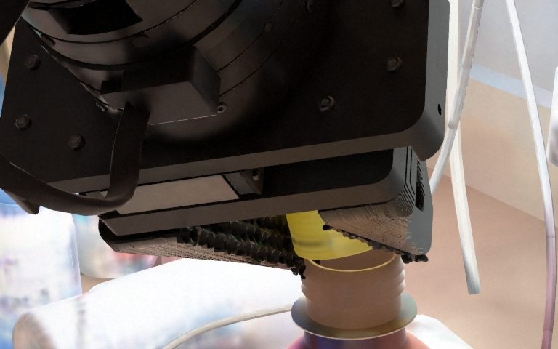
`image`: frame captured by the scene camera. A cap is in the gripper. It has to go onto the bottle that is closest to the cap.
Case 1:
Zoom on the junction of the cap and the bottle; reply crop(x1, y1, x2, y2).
crop(260, 150, 430, 320)
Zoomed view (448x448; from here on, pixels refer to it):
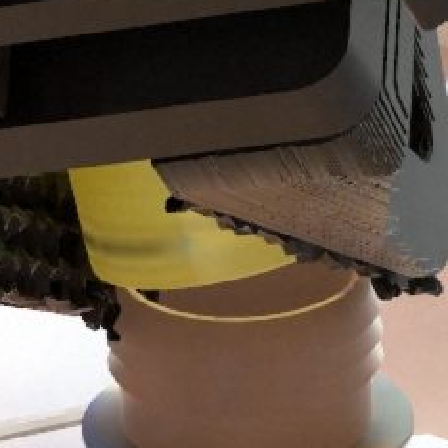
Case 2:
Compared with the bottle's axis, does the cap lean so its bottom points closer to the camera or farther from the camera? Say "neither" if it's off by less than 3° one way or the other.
closer
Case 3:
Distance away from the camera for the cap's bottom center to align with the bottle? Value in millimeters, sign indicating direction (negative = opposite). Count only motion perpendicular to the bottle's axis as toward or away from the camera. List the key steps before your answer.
Bottom at (244, 229), bottle at (242, 271)
Gap along the axis ≈ 5.9 mm
Pushed straight on, it lands at (247, 285)
Its miss has a component of 14.2 px closer to the camera
Scale that way ≈ 4.13 px/mm
Offset = 14.2 / 4.13 = 3.4 mm
So: 3.4
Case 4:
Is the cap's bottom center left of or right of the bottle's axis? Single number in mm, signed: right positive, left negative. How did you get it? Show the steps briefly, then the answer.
Bottom at (244, 229), bottle at (242, 271)
Gap along the axis ≈ 5.9 mm
Pushed straight on, it lands at (247, 285)
Its miss has a component of 4.5 px right
Scale that way ≈ 10.27 px/mm
Offset = 4.5 / 10.27 = 0.4 mm
So: 0.4
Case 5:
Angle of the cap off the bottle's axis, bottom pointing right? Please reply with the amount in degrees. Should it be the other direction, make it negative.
12
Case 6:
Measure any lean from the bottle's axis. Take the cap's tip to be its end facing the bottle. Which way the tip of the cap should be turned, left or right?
It should be turned to the left.
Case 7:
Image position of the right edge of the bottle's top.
(371, 266)
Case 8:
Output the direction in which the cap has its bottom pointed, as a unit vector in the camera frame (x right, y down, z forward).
[0.26, 0.93, 0.25]
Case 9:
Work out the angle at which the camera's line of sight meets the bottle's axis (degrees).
66°
